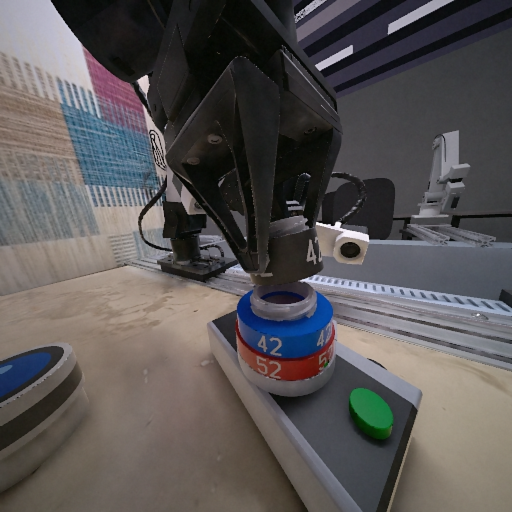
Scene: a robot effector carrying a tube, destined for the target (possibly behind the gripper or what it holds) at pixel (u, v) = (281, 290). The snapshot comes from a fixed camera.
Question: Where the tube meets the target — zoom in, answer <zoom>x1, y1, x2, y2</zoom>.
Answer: <zoom>210, 180, 350, 320</zoom>
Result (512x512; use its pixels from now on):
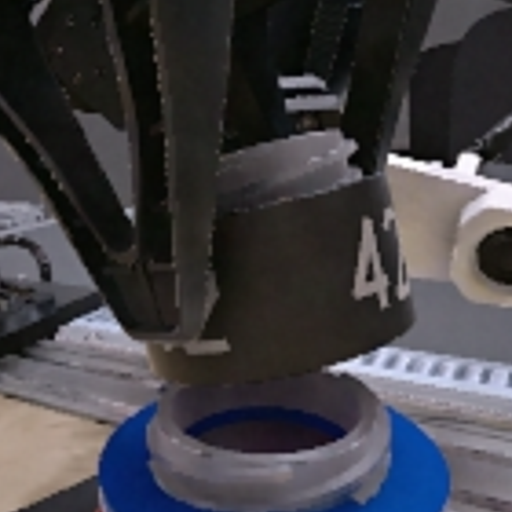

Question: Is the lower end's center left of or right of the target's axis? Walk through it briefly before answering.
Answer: Lower end at (277, 339), target at (262, 403)
Gap along the axis ≈ 7.2 mm
Pushed straight on, it lands at (278, 374)
Its miss has a component of 16.4 px right
Scale that way ≈ 5.47 px/mm
Offset = 16.4 / 5.47 = 3.0 mm
=> Right

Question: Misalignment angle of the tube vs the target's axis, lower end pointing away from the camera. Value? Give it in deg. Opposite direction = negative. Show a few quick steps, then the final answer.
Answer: If it were straight, the tube would be seen about 69° from end-on
It's seen about 76° from end-on
Its upper end leans 76 - 69 = 7° away from the camera, so its lower end points towards the camera
=> -7

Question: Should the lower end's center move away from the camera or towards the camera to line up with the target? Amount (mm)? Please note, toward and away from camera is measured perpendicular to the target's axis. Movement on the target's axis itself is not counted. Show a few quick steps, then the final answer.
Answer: Lower end at (277, 339), target at (262, 403)
Gap along the axis ≈ 7.2 mm
Pushed straight on, it lands at (278, 374)
Its miss has a component of 29.0 px away from the camera
Scale that way ≈ 2.35 px/mm
Offset = 29.0 / 2.35 = 12.3 mm
=> Towards, 12.3 mm

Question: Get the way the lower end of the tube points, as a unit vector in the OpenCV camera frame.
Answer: [0.24, 0.97, 0.10]

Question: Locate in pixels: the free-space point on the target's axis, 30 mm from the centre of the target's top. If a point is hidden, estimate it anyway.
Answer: (257, 235)

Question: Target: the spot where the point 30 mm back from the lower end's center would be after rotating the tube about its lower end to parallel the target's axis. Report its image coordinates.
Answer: (273, 182)
